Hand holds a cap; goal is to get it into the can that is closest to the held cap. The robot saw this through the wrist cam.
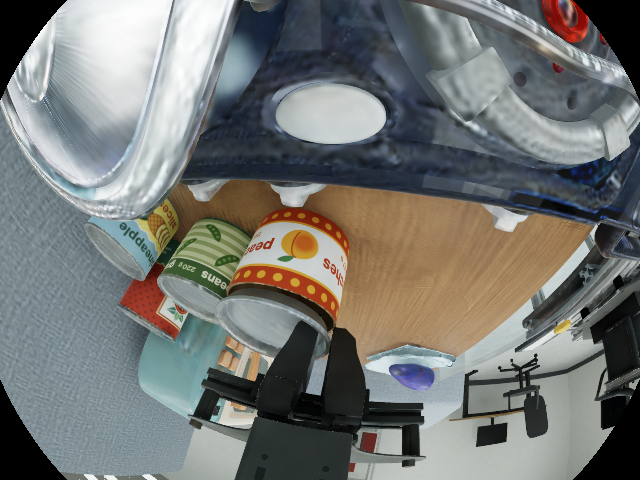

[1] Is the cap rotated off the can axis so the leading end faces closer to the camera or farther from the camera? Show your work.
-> If it were straight, the cap would be seen about 71° from end-on
It's seen about 62° from end-on
Its rear end leans 71 - 62 = 9° closer to the camera, so its leading end points farther from the camera
Answer: Farther
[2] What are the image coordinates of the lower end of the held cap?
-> [274, 322]
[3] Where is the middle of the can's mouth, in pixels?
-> [279, 313]
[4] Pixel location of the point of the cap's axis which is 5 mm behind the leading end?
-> [272, 330]
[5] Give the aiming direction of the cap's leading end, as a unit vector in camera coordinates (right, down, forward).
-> [0.18, -0.62, 0.76]
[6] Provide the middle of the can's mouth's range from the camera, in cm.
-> 14.0 cm
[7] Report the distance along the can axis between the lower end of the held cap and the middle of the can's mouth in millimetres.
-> 5.9 mm
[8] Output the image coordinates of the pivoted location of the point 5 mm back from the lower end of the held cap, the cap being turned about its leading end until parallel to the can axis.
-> [272, 330]
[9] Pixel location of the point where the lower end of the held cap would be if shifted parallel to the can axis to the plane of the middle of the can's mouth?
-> [278, 313]
